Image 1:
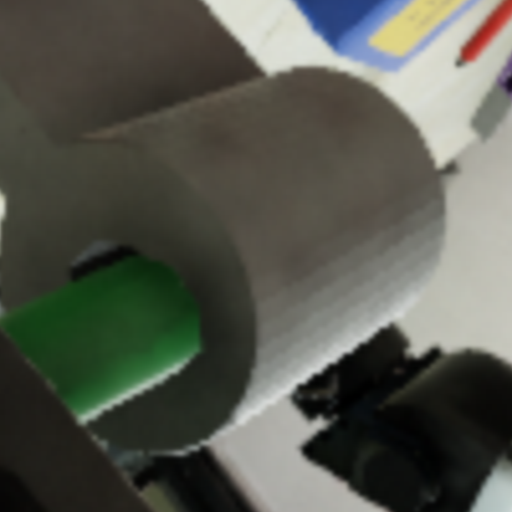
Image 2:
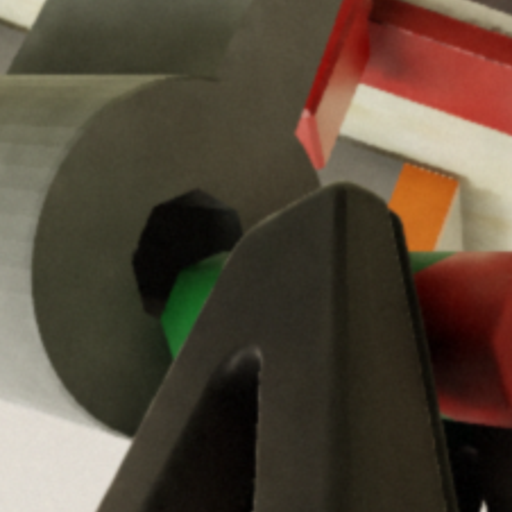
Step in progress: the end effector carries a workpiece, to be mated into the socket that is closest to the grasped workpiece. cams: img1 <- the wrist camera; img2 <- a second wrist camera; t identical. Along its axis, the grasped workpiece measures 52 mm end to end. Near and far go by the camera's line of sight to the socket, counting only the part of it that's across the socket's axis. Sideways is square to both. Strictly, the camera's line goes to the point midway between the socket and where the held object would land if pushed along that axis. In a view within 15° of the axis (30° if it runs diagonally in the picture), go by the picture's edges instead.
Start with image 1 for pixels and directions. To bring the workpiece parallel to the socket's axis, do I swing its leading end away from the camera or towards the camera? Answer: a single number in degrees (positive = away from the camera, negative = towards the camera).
8.7
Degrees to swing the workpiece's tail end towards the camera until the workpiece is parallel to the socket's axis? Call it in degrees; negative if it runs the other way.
8.7
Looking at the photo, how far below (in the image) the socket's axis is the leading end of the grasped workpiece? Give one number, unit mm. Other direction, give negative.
2.8
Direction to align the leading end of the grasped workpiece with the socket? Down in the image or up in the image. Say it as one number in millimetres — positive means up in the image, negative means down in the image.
2.8
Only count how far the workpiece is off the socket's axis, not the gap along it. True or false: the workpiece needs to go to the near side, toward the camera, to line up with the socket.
False
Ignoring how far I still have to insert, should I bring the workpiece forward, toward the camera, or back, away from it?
I should bring it back.
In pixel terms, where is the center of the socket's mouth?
(117, 302)
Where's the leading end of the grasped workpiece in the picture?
(159, 310)
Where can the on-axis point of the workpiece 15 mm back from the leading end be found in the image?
(50, 365)
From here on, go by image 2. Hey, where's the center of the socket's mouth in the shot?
(192, 260)
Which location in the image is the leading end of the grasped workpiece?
(217, 318)
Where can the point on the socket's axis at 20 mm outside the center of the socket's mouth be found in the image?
(325, 280)
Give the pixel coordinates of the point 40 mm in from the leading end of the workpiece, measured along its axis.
(473, 336)
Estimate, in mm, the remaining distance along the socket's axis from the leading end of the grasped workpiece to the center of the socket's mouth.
0.9 mm
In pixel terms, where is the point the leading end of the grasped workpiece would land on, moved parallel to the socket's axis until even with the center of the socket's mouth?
(212, 317)
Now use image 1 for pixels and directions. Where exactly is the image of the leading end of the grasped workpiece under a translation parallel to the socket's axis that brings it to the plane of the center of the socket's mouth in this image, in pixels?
(165, 308)
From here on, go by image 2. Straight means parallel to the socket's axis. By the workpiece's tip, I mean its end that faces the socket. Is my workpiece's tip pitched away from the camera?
Yes.
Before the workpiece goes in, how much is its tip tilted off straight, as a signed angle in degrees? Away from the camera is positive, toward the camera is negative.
+7.9°
